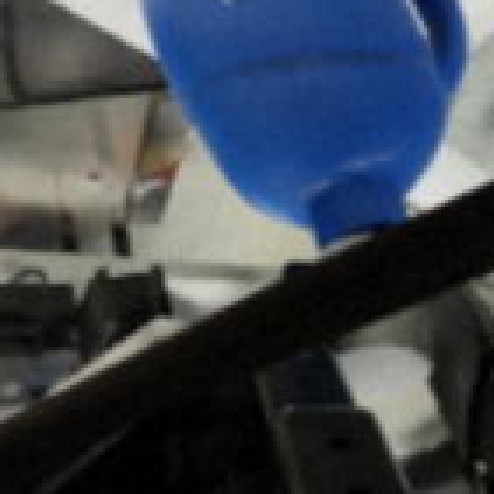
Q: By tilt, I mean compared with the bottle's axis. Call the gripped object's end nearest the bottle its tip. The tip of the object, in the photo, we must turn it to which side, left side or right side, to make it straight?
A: left
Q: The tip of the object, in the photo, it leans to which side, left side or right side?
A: right
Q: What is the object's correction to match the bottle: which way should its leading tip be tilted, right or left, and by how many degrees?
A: Left, 11 degrees
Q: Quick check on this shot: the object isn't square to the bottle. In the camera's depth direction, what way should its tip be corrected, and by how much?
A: Toward the camera, 11°
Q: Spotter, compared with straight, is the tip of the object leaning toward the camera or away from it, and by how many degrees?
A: Away from the camera, 11°
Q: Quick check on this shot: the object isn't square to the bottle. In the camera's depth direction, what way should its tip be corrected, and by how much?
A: Toward the camera, 11°
